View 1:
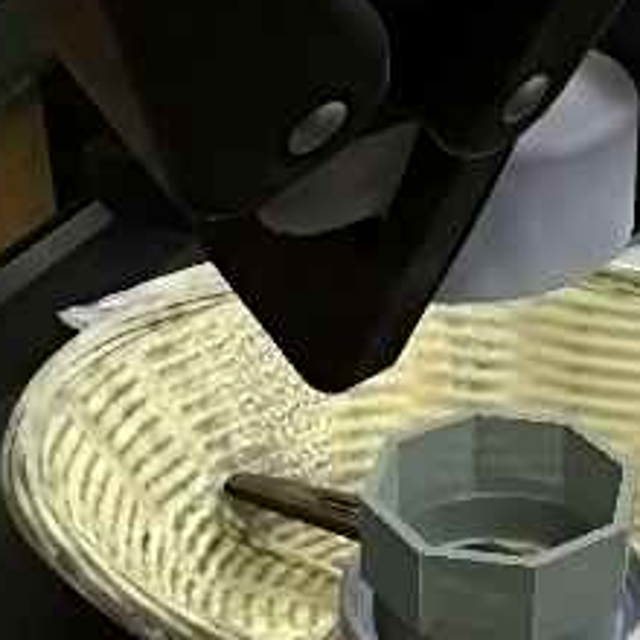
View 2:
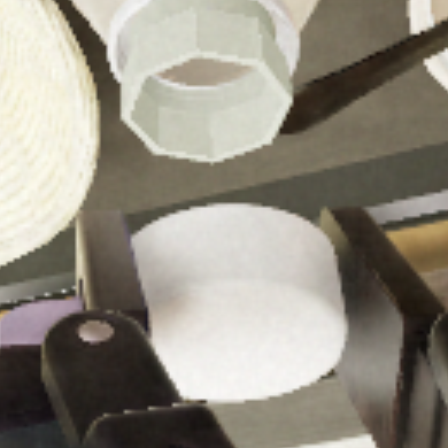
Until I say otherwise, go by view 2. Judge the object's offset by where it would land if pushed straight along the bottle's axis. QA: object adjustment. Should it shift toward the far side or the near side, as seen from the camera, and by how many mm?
Near side, 6 mm

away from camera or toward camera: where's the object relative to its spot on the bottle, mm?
away from camera, 6 mm

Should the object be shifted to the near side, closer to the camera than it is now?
Yes

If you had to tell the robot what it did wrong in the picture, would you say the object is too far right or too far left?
I'd say it's too far right.
